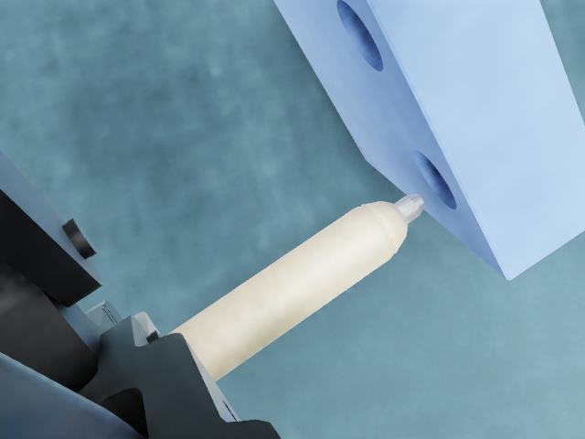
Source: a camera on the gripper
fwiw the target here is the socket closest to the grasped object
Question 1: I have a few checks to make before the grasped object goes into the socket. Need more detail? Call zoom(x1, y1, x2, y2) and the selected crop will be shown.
zoom(200, 0, 530, 330)
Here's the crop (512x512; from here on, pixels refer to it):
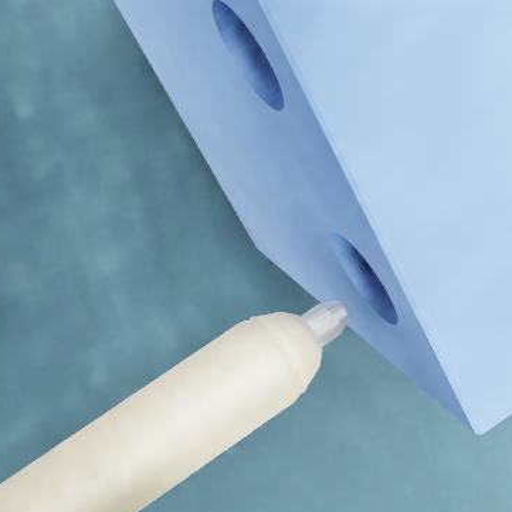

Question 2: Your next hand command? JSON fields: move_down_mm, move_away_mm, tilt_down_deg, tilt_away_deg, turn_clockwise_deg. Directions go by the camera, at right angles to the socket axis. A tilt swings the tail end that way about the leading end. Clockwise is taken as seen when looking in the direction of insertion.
{"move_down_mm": -1.9, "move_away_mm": 0.2, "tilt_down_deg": 0, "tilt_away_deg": 11, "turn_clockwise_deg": 0}
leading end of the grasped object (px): (343, 309)
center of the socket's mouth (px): (363, 278)
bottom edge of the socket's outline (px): (396, 324)
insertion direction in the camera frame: [0.83, -0.56, -0.01]
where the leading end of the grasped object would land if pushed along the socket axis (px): (372, 290)
